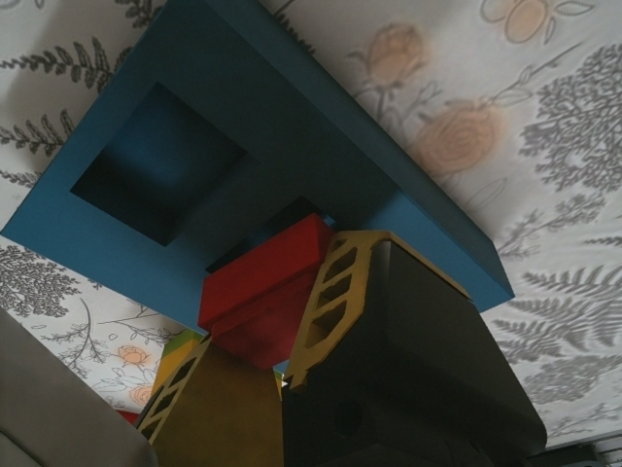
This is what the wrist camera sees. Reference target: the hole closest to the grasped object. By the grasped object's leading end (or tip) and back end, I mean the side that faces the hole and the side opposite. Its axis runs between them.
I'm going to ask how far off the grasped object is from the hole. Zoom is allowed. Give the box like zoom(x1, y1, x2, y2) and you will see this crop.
zoom(130, 60, 470, 400)
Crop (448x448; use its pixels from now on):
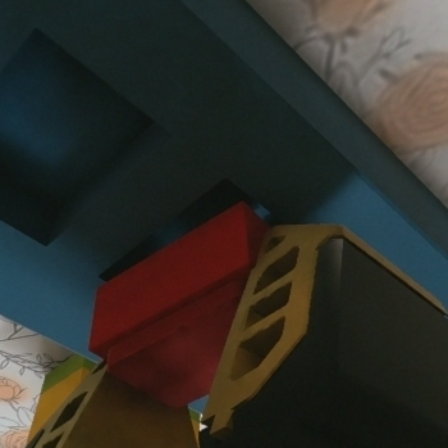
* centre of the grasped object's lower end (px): (205, 278)
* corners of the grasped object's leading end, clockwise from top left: (96, 288), (242, 199), (314, 269), (176, 340)
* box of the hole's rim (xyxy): [97, 177, 318, 330]
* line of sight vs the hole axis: 48 deg
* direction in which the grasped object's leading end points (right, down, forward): [-0.07, -0.70, 0.71]
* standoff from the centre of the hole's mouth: 5.4 mm
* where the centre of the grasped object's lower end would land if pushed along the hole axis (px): (206, 263)
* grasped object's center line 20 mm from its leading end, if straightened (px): (200, 343)
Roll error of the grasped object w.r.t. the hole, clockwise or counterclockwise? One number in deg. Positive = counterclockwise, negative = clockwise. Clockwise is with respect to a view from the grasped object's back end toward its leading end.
-8
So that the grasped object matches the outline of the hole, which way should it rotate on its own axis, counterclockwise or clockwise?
counterclockwise
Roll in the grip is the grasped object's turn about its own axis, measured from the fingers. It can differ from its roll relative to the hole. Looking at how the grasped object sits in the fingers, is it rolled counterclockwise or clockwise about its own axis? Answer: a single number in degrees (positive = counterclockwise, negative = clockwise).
-8
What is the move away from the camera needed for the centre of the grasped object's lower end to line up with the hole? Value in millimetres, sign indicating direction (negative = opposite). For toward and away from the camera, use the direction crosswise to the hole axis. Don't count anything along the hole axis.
0.3
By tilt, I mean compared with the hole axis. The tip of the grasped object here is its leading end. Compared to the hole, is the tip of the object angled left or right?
Left.
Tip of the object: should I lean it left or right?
Right.
